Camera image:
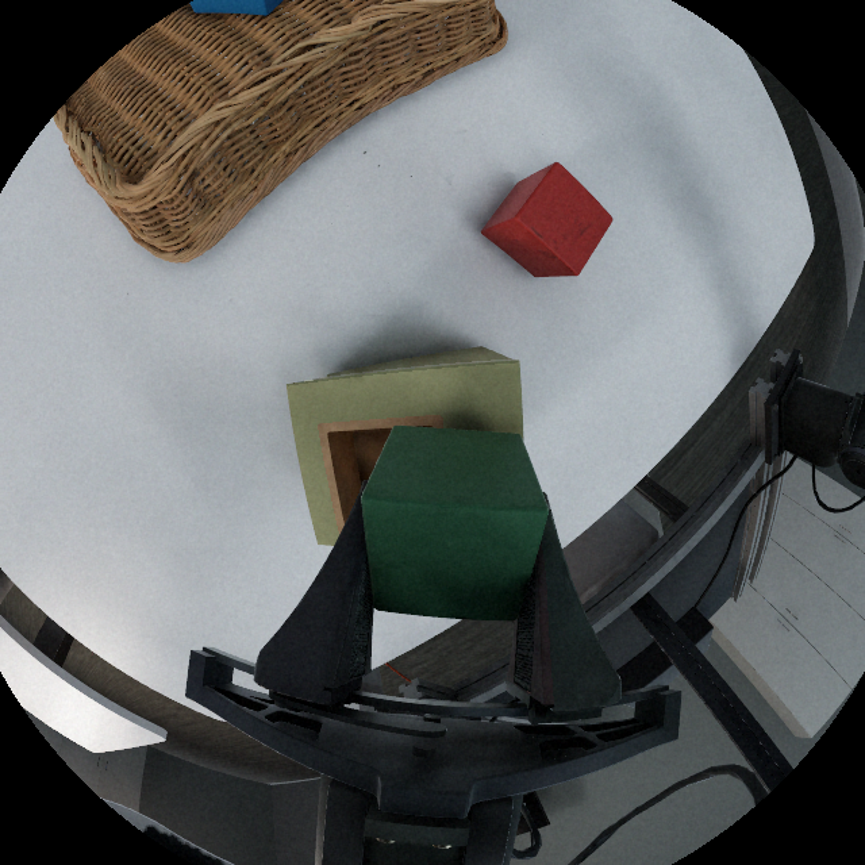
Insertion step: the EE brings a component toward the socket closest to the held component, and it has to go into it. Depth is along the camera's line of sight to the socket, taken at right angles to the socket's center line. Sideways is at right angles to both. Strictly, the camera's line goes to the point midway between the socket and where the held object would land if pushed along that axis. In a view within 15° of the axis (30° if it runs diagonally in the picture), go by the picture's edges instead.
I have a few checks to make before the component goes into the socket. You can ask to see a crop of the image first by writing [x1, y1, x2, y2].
[220, 220, 620, 620]
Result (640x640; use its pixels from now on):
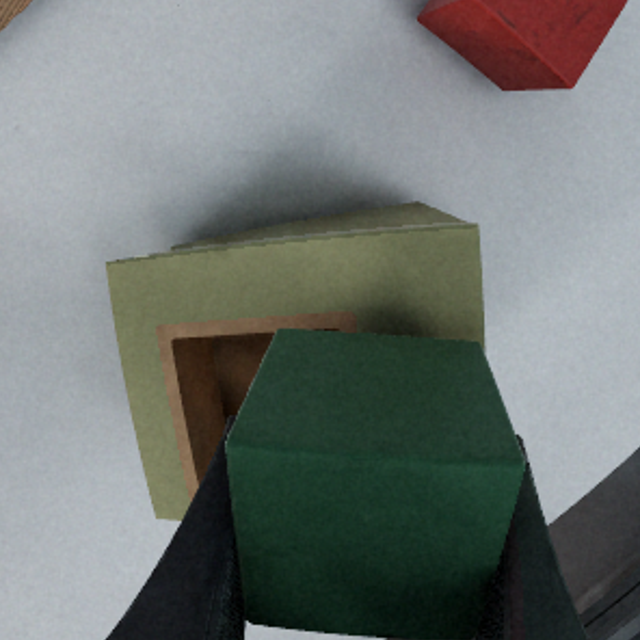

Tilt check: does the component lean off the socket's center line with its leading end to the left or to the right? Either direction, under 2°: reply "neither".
left

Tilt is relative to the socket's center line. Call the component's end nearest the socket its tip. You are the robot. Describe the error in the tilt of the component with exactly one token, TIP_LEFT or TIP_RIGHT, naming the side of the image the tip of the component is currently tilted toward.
TIP_LEFT

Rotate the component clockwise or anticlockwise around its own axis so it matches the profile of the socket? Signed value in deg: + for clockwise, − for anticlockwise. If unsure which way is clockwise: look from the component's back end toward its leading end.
-9

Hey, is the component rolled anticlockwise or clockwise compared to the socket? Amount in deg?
9° clockwise

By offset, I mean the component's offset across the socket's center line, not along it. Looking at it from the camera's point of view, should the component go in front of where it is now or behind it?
behind

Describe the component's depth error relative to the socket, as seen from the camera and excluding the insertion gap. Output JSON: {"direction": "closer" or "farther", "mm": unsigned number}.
{"direction": "closer", "mm": 20.3}
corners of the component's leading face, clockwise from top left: (276, 325), (482, 339), (454, 500), (280, 487)
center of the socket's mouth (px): (263, 418)

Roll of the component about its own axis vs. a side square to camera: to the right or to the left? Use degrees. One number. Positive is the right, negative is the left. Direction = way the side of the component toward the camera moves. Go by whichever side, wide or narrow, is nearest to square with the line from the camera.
0
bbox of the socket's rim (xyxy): [170, 327, 357, 494]
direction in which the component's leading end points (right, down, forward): [0.09, -0.39, 0.91]

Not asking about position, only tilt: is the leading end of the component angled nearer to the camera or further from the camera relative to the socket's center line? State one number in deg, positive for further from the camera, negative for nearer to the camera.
-7

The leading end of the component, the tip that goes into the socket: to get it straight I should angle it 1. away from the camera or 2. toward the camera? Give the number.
1
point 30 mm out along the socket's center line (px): (227, 462)
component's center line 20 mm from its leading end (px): (370, 467)
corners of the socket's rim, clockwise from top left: (170, 338), (341, 327), (357, 494), (199, 492)
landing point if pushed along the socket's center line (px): (377, 406)
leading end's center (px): (373, 421)
